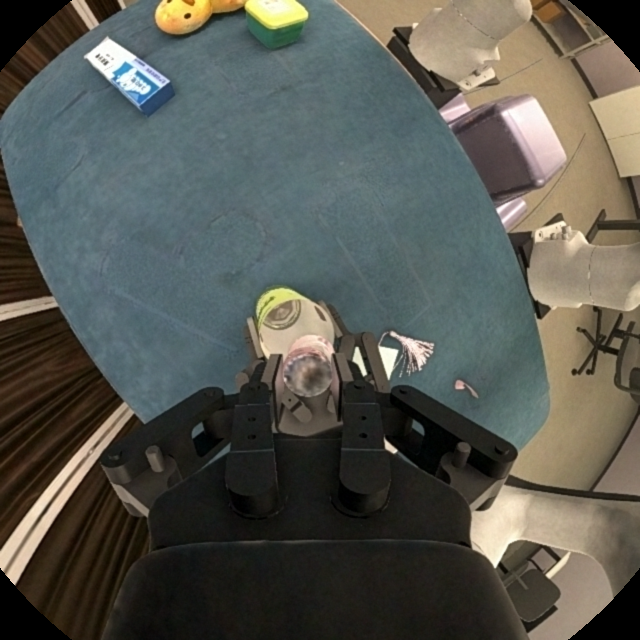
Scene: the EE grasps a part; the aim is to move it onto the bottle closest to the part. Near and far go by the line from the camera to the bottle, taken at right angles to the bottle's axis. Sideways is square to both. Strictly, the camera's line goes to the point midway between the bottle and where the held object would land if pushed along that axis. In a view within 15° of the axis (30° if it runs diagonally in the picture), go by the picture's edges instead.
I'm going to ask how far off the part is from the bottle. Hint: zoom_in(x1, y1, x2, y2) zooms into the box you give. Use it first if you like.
zoom_in(250, 310, 360, 420)
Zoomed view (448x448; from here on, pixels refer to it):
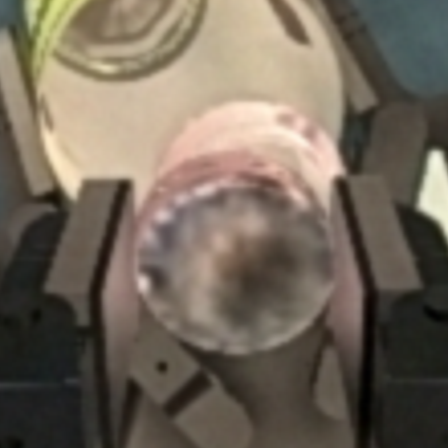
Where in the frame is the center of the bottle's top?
(261, 211)
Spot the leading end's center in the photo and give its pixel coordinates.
(232, 242)
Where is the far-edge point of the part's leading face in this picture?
(272, 321)
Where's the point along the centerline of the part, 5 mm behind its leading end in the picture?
(232, 258)
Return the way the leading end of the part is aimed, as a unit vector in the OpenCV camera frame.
[-0.04, -0.27, 0.96]
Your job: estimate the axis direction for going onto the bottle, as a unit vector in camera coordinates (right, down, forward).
[-0.19, -0.17, 0.97]
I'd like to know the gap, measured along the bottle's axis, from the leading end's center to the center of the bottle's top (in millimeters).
13 mm
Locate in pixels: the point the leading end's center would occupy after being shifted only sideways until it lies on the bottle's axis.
(276, 239)
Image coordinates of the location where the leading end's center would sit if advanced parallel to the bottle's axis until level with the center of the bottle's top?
(220, 214)
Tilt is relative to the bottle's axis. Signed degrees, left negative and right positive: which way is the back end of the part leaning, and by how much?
-10.1°
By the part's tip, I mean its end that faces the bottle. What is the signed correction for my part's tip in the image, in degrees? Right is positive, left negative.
-10.1°
